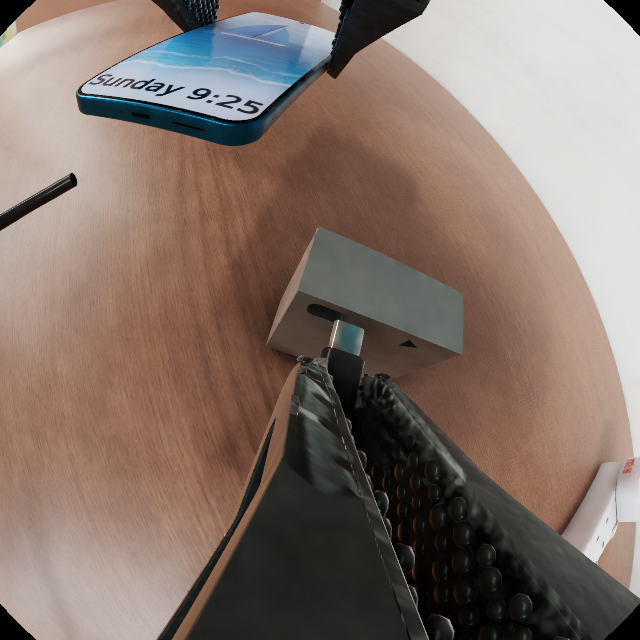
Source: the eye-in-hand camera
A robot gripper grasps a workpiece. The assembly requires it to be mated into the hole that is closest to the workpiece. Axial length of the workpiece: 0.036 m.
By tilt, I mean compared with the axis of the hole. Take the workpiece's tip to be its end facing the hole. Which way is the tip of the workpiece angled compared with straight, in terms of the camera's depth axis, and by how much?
Toward the camera, 2°
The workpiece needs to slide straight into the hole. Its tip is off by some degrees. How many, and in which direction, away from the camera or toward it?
2 degrees, toward the camera.
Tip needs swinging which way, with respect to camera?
Away from the camera.
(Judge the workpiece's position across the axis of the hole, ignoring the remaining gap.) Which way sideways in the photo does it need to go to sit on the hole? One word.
left
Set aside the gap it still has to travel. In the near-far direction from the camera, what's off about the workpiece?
It's too near the camera.
